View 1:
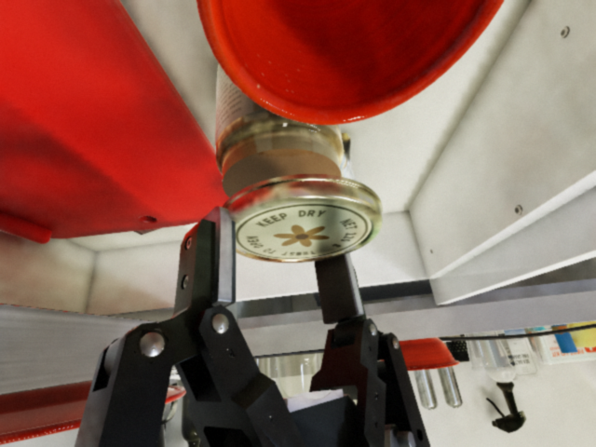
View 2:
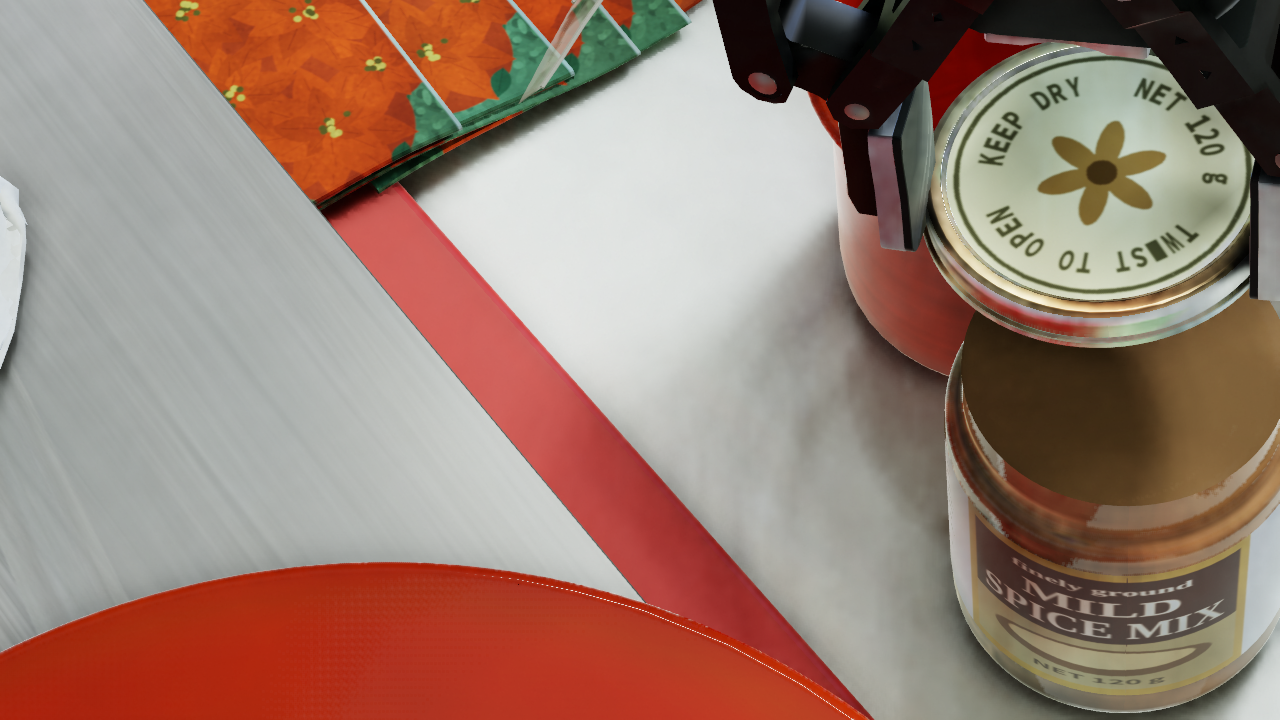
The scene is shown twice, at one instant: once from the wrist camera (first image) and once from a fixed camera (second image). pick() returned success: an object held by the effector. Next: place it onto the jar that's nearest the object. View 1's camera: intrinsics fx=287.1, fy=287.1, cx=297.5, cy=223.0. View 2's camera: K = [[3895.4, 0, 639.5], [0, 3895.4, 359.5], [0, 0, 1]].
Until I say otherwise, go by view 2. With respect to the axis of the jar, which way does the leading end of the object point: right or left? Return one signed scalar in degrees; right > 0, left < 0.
3
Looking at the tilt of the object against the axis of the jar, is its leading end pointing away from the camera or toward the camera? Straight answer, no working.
Toward
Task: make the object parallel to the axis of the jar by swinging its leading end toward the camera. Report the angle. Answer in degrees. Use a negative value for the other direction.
-2
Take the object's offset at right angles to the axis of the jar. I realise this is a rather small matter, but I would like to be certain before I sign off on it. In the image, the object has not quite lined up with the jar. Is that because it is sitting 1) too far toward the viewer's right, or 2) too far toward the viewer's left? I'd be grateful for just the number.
2
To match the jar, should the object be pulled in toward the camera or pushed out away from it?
Pulled in
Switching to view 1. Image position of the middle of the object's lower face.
(300, 220)
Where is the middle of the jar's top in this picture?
(282, 185)
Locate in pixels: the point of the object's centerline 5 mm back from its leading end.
(301, 230)
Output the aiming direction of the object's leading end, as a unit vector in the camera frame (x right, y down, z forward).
[-0.07, -0.90, 0.44]
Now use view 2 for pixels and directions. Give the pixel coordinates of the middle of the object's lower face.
(1103, 197)
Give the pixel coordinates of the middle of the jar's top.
(1125, 364)
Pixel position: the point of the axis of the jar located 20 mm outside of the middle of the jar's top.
(1126, 311)
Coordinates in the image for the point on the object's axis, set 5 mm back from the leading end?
(1102, 182)
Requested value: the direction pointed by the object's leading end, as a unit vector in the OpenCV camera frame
[0.14, 0.56, 0.82]
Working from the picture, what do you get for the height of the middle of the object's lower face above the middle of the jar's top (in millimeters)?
31.0 mm
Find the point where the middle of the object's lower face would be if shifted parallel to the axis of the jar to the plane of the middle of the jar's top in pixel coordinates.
(1102, 282)
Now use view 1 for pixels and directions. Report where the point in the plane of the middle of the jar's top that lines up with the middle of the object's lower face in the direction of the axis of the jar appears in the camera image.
(294, 165)
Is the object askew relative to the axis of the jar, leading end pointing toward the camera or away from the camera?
Away
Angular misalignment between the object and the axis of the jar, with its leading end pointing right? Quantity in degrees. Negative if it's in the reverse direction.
1
